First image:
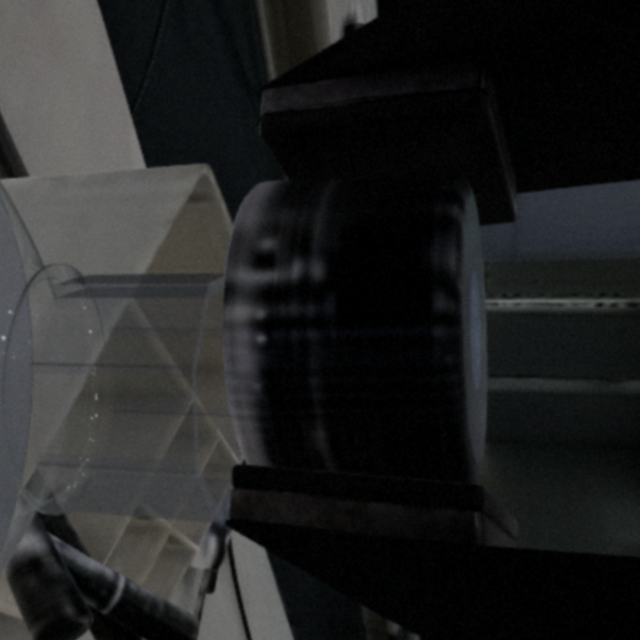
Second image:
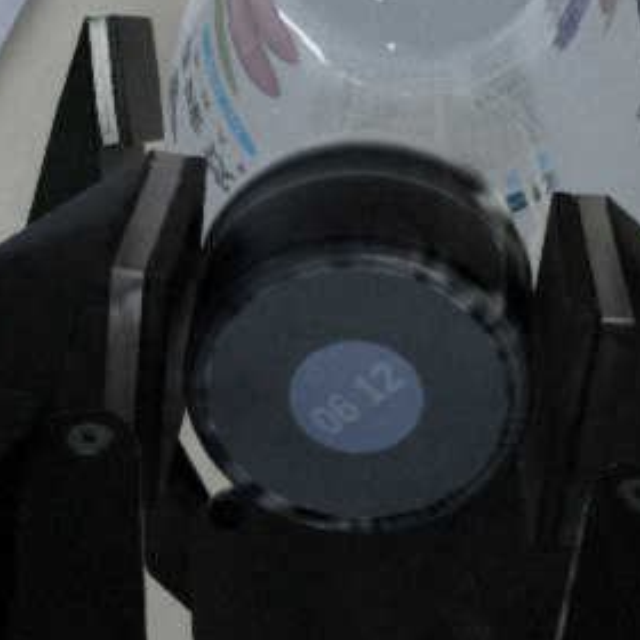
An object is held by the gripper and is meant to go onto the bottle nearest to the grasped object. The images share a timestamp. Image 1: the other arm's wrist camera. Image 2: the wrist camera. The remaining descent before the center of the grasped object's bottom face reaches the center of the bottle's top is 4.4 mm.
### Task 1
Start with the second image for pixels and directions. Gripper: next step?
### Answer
Tilt the object's back end 5.9° towards the camera, pivoting on its leading end. Shift the object 6.5 mm right and 0.7 mm away from the camera. Then slide it straight on.

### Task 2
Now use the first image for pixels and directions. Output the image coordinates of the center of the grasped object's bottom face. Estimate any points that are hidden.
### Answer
(269, 334)

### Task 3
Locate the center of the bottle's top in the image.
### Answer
(223, 394)

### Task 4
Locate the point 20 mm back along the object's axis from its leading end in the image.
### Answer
(473, 330)

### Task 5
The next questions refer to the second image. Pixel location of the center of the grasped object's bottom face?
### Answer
(365, 280)

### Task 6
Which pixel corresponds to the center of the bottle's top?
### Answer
(432, 269)

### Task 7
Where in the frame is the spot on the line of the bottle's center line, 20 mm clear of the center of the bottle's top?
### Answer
(435, 362)

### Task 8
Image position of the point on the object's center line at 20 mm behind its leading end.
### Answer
(357, 398)

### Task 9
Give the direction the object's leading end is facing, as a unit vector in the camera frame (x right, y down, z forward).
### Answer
[0.05, -0.46, 0.89]

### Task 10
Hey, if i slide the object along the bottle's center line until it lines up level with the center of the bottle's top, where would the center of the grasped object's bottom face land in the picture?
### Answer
(366, 261)

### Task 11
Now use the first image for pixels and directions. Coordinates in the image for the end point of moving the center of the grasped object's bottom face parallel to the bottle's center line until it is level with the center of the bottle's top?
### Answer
(227, 334)
